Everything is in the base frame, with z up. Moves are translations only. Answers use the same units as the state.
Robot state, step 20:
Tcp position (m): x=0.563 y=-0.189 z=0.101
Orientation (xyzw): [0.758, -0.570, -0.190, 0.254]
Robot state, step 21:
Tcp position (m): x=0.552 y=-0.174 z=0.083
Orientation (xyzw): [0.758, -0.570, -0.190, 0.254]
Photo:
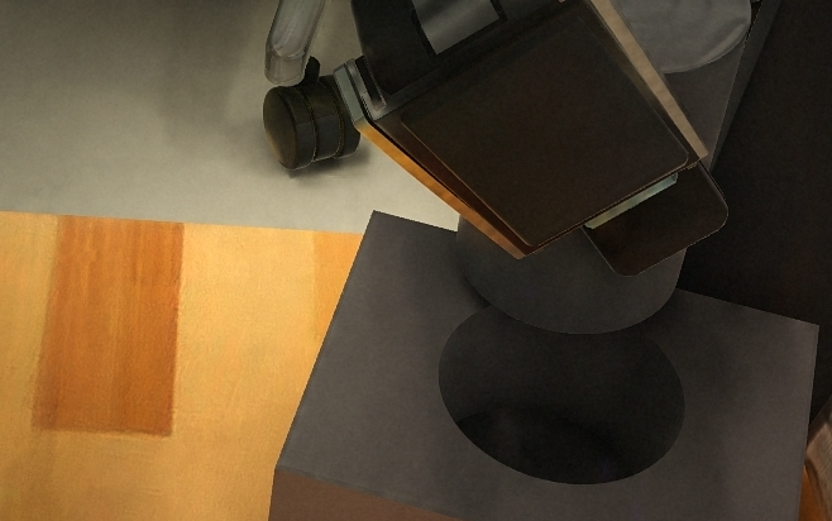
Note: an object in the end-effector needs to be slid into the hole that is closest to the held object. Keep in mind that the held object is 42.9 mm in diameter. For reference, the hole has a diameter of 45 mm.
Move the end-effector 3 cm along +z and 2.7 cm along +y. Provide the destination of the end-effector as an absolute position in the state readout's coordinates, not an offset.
x=0.552 y=-0.147 z=0.113
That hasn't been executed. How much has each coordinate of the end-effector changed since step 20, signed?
x=-0.011 y=0.015 z=-0.018
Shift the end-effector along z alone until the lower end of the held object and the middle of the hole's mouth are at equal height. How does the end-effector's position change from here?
x=0.000 y=0.000 z=-0.003
